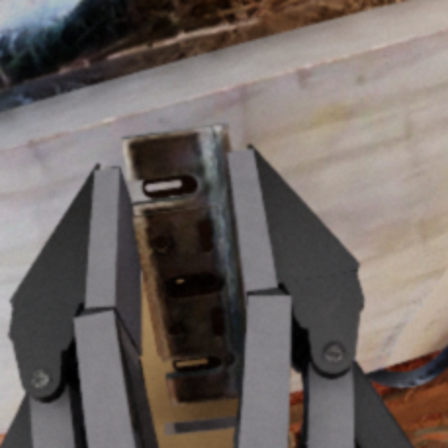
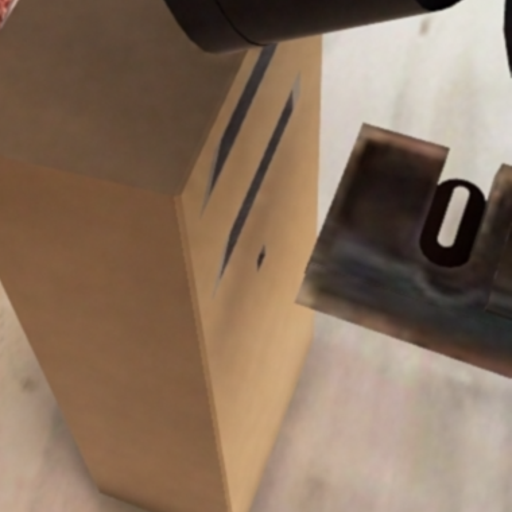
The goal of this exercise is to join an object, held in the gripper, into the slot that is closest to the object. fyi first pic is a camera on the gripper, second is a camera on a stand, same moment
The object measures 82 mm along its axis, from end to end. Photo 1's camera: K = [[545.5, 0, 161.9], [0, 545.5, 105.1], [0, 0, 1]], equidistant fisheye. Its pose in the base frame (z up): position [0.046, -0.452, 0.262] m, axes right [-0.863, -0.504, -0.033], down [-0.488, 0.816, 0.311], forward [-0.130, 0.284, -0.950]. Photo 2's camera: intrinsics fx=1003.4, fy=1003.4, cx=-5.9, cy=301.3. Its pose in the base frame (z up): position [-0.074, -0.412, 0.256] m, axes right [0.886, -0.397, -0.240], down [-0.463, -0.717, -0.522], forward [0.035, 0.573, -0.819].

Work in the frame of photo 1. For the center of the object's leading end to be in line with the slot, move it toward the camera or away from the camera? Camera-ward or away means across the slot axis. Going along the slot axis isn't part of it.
toward

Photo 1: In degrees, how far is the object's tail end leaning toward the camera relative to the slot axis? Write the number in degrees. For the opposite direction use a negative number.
-10.0

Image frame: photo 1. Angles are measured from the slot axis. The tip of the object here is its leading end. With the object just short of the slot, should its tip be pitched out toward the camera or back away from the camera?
Back away from the camera
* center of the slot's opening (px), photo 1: (219, 423)
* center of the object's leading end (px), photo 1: (215, 398)
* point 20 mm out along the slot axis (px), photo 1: (213, 381)
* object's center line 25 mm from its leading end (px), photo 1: (205, 330)
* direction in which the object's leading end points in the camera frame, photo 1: [0.15, 0.98, 0.13]
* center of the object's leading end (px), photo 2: (328, 209)
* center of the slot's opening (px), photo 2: (257, 182)
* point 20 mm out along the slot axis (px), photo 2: (425, 218)
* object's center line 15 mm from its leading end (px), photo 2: (453, 250)
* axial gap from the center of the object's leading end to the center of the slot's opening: 9 mm
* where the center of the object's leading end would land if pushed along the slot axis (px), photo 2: (258, 193)
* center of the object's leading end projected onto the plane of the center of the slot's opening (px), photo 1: (218, 416)
